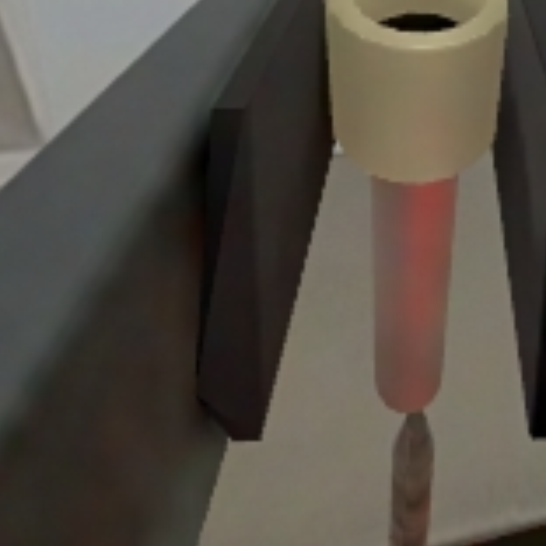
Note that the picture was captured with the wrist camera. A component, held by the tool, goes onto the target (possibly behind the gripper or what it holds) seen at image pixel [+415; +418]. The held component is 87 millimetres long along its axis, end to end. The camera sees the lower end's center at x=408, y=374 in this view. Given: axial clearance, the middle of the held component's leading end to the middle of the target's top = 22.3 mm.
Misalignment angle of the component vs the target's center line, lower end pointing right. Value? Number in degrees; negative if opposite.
0
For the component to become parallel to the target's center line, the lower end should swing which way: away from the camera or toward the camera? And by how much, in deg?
2° toward
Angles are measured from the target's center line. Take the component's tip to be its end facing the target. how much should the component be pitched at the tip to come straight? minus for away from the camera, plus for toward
+2°
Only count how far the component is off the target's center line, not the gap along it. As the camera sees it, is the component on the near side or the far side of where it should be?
the near side
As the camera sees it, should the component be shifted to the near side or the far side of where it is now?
the far side
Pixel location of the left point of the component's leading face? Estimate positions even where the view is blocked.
x=374, y=374
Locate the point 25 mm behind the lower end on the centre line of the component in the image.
x=411, y=294
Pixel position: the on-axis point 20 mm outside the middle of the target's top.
x=418, y=363
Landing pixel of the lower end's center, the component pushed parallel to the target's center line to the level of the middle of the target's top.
x=405, y=436
